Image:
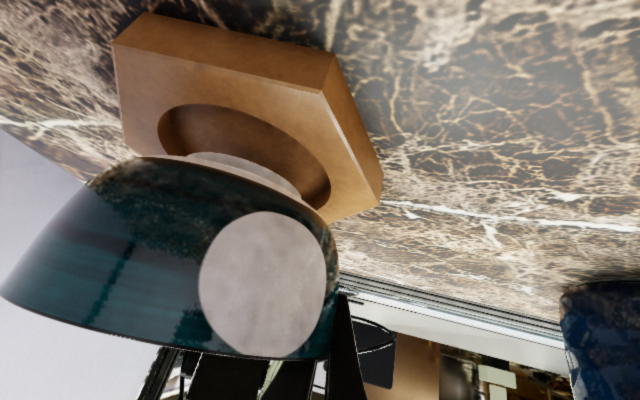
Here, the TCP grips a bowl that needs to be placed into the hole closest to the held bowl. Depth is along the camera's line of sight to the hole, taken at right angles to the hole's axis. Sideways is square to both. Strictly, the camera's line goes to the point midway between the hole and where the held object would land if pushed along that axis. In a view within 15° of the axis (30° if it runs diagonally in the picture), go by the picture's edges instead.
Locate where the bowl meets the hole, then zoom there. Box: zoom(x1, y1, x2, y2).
zoom(100, 60, 440, 400)
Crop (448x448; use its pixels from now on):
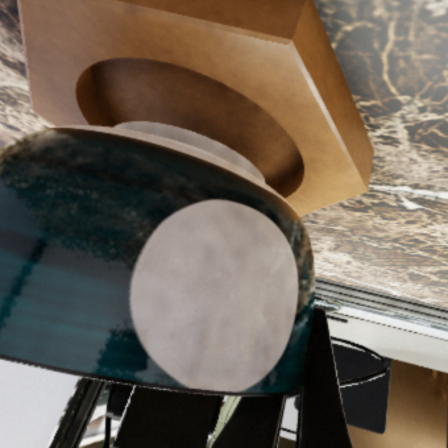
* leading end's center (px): (191, 164)
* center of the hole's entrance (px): (194, 150)
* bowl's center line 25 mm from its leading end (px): (168, 227)
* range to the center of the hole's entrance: 13.3 cm
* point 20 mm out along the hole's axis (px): (173, 196)
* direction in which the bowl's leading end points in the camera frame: [0.22, -0.90, 0.37]
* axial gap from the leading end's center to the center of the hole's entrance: 4 mm
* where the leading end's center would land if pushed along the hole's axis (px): (194, 156)

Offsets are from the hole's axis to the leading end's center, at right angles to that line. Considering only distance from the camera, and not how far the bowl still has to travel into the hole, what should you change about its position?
Move it closer to the camera

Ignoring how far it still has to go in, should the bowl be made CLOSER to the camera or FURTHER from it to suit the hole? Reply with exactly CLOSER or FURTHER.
CLOSER

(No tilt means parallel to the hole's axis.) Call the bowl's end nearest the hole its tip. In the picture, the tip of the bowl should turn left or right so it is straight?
right

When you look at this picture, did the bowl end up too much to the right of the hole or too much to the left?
right

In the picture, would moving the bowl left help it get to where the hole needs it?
Yes

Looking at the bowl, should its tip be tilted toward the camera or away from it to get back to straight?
away

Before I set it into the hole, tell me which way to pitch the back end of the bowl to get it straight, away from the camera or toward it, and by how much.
Toward the camera by 5.1°
